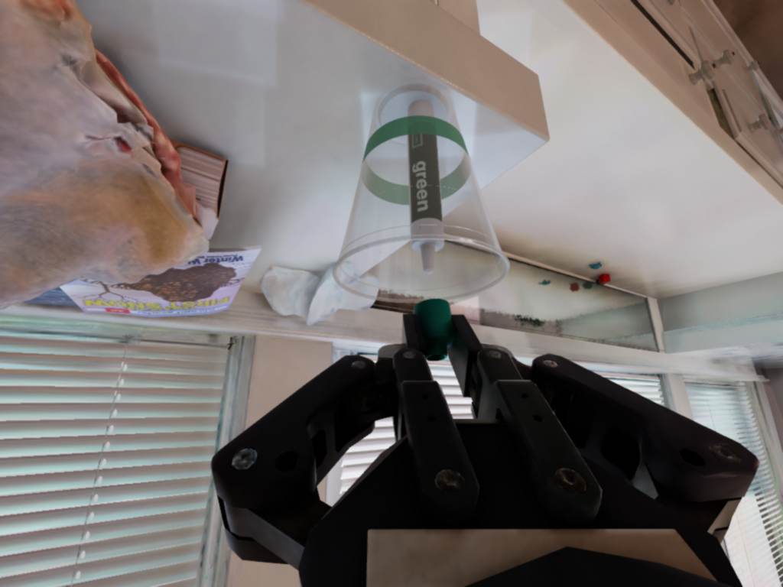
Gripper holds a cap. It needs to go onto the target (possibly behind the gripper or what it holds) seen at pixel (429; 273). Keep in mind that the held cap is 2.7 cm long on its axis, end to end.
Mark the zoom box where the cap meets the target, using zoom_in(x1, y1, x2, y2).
zoom_in(350, 240, 490, 380)
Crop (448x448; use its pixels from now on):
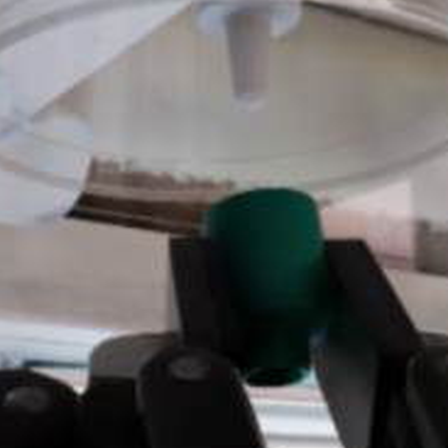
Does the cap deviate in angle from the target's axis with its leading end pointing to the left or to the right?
Left
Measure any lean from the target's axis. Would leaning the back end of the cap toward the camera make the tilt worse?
Yes
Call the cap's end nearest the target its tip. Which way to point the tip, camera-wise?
Toward the camera.
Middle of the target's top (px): (252, 105)
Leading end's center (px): (259, 212)
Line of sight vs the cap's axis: 61 degrees
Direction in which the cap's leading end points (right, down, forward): [-0.02, -0.86, 0.52]
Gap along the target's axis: 18 mm
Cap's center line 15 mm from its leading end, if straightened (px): (264, 306)
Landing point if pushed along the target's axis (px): (254, 105)
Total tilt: 13 degrees
